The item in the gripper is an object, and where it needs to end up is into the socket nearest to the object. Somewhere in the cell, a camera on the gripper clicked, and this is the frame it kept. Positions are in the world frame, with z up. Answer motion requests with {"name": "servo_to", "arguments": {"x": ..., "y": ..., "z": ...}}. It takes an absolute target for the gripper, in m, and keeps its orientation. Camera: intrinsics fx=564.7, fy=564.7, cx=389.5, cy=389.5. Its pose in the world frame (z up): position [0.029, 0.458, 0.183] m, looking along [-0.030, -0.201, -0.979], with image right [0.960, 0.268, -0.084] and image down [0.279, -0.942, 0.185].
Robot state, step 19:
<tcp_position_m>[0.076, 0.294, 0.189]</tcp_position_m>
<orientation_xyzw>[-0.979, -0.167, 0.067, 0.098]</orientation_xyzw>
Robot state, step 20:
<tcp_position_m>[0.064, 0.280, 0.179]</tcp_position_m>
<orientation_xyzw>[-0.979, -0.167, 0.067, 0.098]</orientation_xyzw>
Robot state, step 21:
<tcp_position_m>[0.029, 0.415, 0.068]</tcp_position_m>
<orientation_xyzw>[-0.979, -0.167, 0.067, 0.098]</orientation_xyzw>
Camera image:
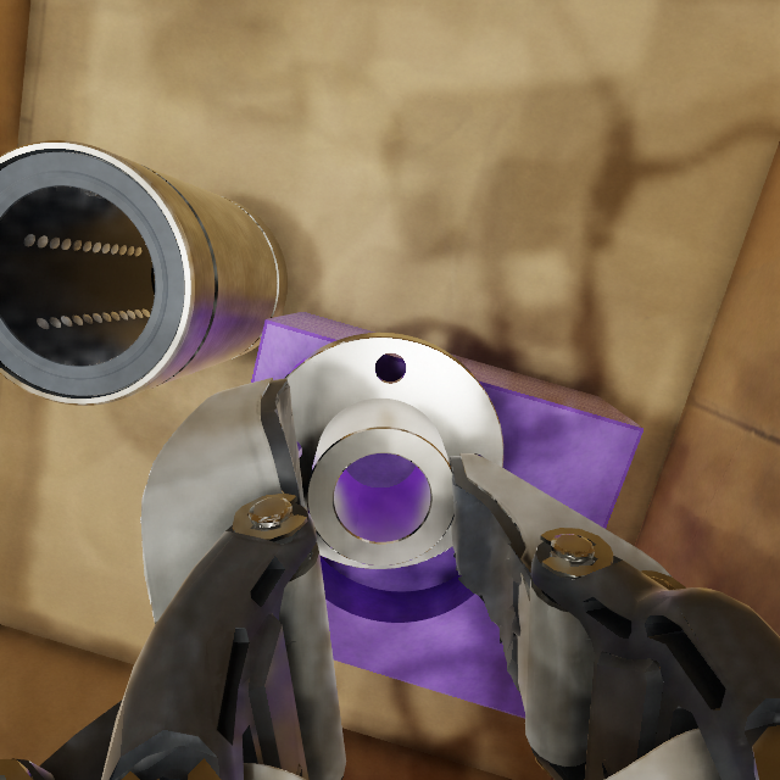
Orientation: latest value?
[-0.979, -0.167, 0.067, 0.098]
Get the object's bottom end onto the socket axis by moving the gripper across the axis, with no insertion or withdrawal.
{"name": "servo_to", "arguments": {"x": 0.037, "y": 0.394, "z": 0.068}}
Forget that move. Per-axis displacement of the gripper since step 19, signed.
[-0.047, 0.121, -0.121]
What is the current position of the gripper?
[0.029, 0.415, 0.068]
